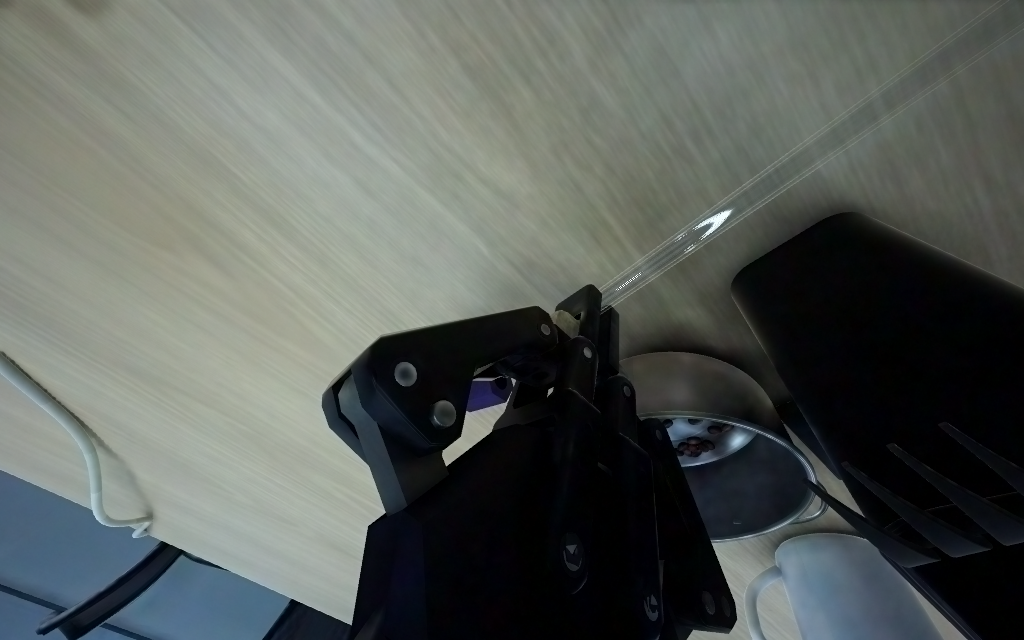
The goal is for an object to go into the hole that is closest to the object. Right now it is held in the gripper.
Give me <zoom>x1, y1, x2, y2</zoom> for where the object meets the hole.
<zoom>430, 330, 530, 430</zoom>
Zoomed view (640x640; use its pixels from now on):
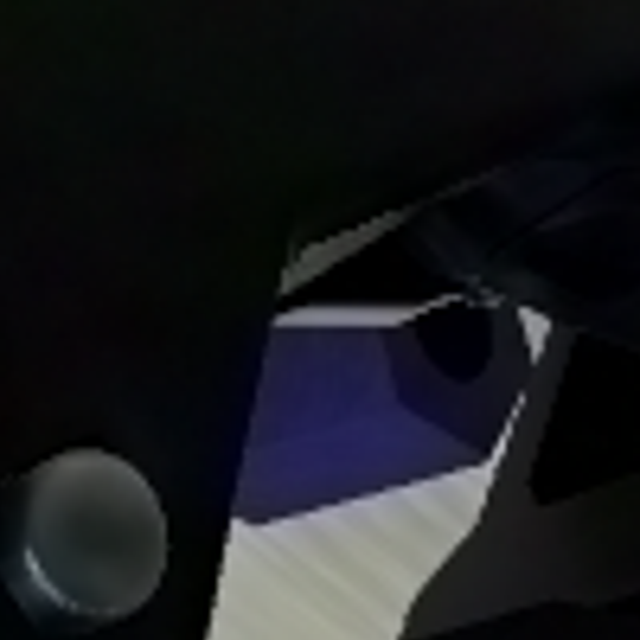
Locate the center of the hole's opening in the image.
(450, 310)
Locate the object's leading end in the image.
(462, 256)
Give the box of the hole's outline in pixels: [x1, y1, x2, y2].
[407, 241, 492, 381]
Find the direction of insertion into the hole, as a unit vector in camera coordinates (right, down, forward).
[-0.82, 0.33, 0.46]
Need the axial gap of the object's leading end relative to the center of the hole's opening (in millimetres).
4 mm
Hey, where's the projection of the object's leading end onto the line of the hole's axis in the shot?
(492, 297)
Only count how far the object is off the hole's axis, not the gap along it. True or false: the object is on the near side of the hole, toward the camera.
True
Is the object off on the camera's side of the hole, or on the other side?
the camera's side
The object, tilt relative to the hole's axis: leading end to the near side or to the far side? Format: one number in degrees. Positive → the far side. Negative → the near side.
+4
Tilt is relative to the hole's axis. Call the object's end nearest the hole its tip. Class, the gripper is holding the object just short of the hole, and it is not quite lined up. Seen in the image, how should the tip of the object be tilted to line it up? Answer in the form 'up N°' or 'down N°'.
up 14°
